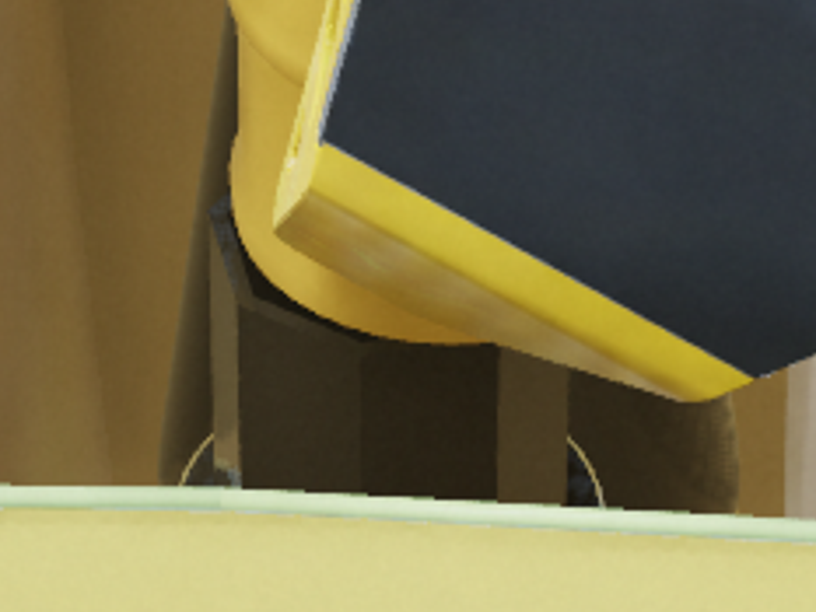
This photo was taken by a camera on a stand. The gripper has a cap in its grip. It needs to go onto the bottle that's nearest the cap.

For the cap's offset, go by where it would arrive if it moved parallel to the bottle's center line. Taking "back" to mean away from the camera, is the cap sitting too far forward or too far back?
too far back
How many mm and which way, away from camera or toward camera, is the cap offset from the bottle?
1.3 mm away from the camera.
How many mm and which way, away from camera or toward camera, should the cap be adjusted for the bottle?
1.3 mm toward the camera.
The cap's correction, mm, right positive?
-4.6 mm
